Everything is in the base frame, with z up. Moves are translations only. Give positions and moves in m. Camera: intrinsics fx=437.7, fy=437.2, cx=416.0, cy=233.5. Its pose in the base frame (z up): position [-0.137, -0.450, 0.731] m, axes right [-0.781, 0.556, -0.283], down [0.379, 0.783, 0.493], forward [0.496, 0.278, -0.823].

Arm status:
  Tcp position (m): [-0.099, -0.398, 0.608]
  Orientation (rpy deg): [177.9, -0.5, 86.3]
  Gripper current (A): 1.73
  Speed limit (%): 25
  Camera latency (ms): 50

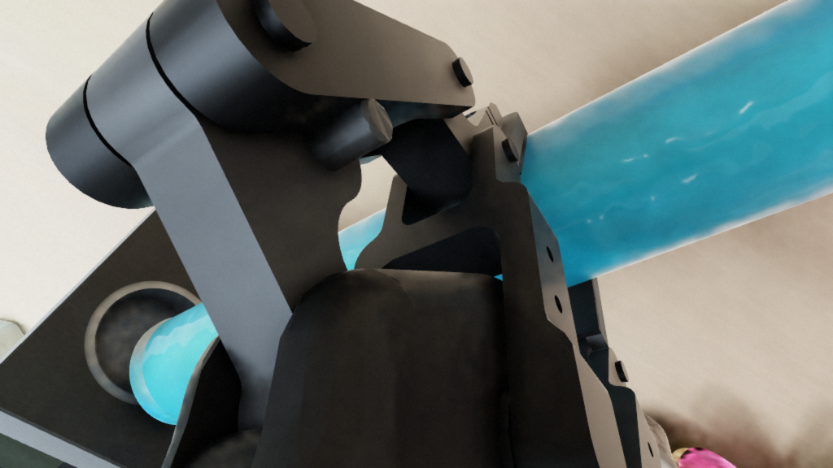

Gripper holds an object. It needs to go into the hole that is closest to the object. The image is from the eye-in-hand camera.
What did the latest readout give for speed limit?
25%
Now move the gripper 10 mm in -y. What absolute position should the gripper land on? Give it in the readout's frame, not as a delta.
[-0.099, -0.408, 0.608]
